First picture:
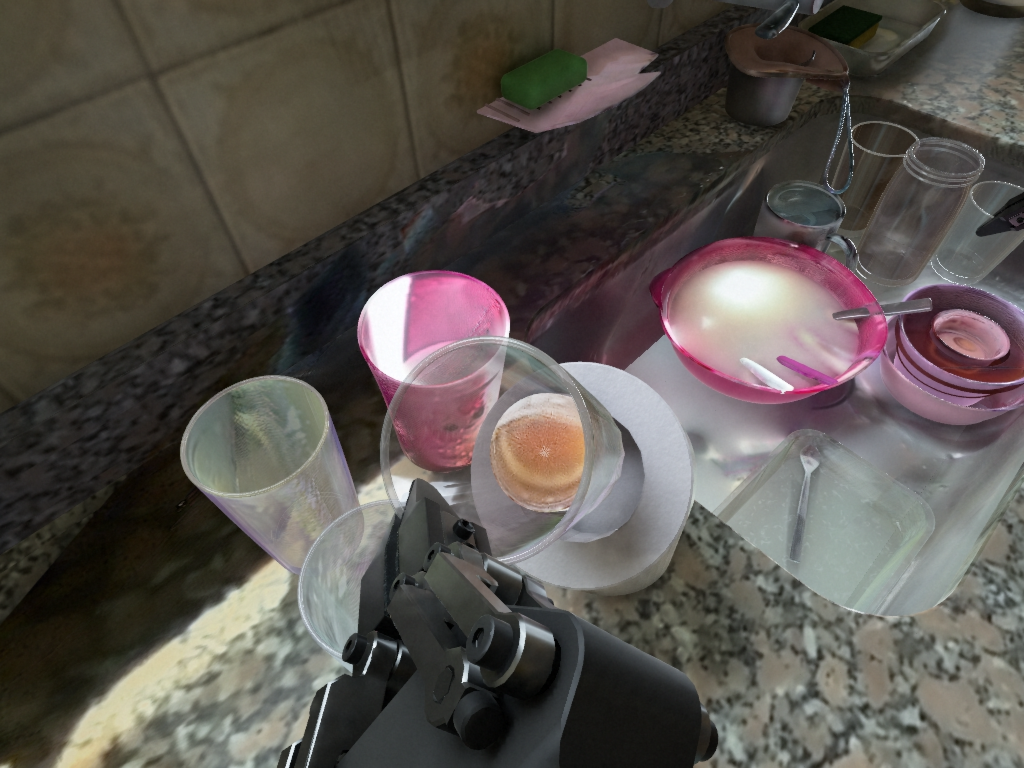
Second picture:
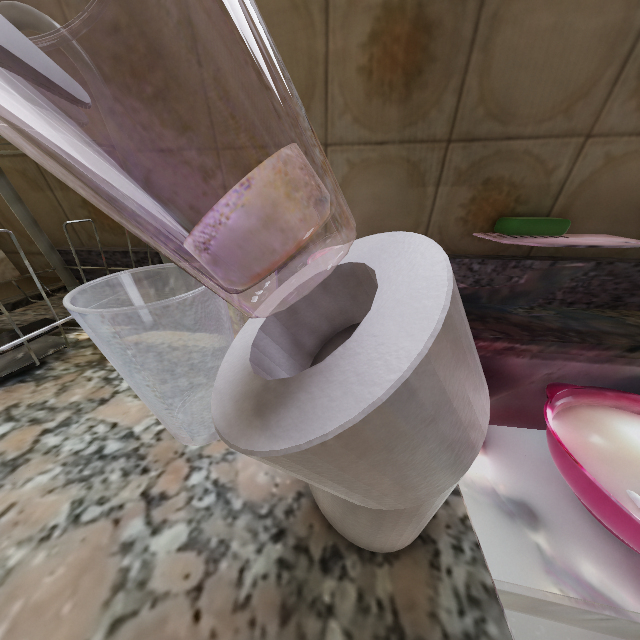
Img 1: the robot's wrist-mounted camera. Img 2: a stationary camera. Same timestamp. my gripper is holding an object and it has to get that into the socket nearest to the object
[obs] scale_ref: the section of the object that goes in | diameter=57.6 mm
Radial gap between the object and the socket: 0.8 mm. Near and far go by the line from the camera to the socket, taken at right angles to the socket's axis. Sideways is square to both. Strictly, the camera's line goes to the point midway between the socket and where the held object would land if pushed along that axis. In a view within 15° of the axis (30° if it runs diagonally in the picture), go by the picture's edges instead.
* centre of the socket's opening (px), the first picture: (575, 473)
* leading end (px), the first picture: (565, 452)
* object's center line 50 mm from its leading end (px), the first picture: (527, 451)
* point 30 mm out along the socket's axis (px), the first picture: (560, 473)
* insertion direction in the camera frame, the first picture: [0.30, 0.13, 0.94]
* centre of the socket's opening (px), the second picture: (306, 311)
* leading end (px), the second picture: (300, 271)
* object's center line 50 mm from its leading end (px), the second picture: (179, 124)
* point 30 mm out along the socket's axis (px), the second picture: (251, 248)
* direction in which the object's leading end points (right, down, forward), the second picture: [0.59, 0.66, 0.47]
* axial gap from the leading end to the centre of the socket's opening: 12.7 mm
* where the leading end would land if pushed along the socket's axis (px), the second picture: (319, 295)
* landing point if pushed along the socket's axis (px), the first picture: (571, 453)
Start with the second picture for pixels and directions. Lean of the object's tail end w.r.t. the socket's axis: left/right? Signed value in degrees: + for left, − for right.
1
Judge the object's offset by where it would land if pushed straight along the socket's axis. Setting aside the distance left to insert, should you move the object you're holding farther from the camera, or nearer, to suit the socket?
Nearer
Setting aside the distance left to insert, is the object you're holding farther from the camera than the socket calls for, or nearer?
Farther
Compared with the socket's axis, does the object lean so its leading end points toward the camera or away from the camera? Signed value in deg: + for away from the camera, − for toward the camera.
-2
